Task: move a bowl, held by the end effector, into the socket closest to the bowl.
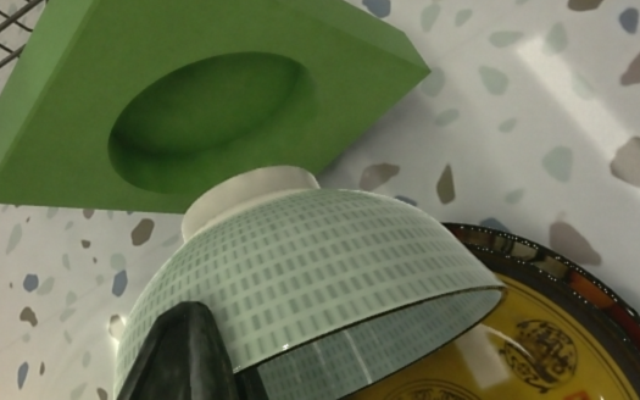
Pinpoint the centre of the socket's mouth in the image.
(220, 132)
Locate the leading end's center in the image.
(250, 208)
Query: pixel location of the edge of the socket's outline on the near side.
(192, 62)
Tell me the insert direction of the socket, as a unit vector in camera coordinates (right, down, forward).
[-0.35, -0.79, 0.50]
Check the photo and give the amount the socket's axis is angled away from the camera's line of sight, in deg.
55
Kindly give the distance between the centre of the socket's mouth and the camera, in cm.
19.8 cm
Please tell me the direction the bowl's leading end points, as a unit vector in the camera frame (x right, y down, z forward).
[-0.35, -0.78, 0.51]
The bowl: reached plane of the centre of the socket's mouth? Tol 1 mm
No
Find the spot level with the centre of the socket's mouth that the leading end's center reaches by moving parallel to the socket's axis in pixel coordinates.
(219, 127)
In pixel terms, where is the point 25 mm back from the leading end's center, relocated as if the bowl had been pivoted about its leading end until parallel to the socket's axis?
(276, 275)
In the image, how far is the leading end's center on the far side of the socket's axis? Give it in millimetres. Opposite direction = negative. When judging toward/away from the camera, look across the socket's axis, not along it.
-3
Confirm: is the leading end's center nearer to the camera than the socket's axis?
Yes
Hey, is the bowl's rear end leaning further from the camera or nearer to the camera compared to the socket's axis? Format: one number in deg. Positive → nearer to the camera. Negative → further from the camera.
1
